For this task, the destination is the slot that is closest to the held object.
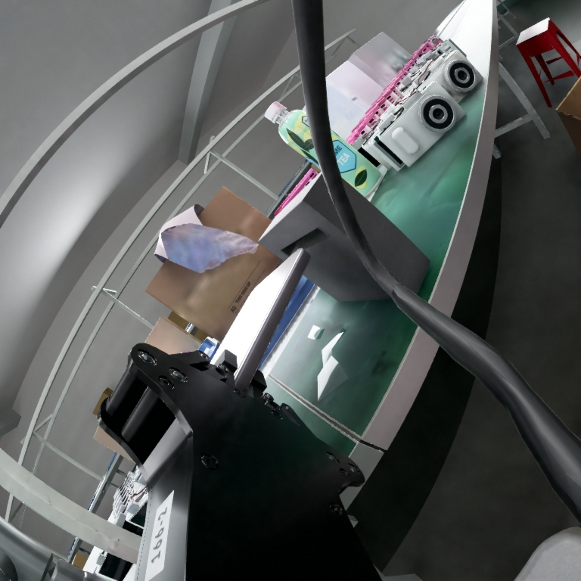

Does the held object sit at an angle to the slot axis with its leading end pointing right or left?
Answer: Left
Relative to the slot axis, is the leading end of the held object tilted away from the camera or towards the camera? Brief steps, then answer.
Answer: If it were straight, the held object would be seen about 74° from end-on
It's seen about 50° from end-on
Its tail end leans 74 - 50 = 24° towards the camera, so its leading end points away from the camera
Final answer: Away
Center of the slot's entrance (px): [301, 244]
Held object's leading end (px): [280, 272]
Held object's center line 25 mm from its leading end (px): [266, 296]
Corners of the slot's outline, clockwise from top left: [281, 250], [317, 227], [329, 236], [289, 256]
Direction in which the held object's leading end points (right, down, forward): [0.35, -0.71, 0.61]
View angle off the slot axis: 67°
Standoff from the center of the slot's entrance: 29.3 mm
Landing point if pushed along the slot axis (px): [299, 241]
